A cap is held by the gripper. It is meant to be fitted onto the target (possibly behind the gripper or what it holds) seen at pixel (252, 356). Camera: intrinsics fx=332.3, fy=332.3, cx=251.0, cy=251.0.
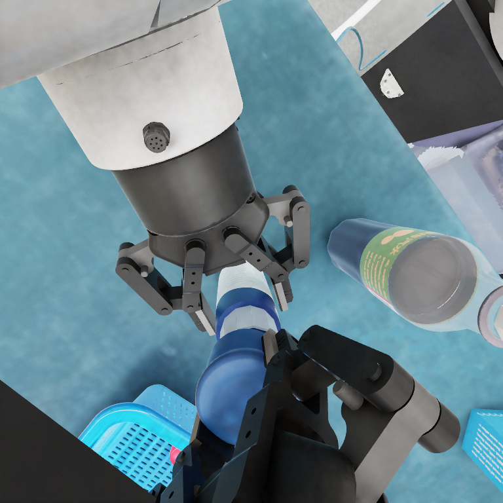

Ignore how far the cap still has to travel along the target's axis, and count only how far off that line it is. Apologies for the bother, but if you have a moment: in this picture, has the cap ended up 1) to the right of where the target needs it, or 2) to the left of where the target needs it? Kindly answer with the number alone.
2
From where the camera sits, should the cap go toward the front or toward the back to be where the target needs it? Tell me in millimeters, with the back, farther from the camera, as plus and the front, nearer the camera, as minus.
-3 mm
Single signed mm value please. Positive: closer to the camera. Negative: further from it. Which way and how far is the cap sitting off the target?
-3
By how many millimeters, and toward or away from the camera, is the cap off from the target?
3 mm away from the camera.
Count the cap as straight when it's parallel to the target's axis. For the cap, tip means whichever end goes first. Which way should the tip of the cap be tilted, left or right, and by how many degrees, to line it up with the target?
Left, 3 degrees
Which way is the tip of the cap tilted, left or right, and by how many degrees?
Right, 3 degrees
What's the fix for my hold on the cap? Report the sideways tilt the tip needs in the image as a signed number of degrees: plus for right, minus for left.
-3°
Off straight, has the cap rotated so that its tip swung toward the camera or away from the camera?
Away from the camera
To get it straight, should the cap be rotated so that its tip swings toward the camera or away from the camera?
Toward the camera
